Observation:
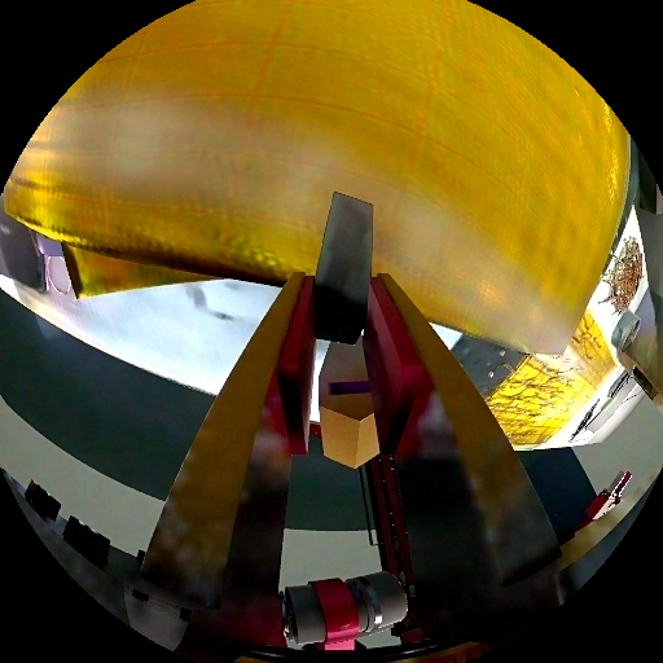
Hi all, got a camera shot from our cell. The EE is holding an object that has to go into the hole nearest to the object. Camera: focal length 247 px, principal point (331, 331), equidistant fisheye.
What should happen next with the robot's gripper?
Swing the object's tail end 4° to the left and 5° nearer to the camera, pivoting on its leading end. Move the object 5.5 mm to the right and 8.2 mm further from the camera. Then guide it straight in.

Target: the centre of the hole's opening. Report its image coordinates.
(354, 387)

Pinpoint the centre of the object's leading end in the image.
(340, 342)

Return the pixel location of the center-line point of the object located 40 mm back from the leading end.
(348, 206)

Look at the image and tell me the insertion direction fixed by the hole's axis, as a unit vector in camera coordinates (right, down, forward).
[0.03, 0.83, 0.56]

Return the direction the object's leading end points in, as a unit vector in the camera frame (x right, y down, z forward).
[-0.04, 0.87, 0.50]

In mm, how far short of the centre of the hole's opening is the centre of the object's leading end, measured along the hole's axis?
28.7 mm

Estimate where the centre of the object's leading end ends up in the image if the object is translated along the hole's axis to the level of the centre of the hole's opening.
(340, 402)

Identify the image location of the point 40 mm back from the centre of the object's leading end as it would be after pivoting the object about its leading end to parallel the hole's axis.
(337, 206)
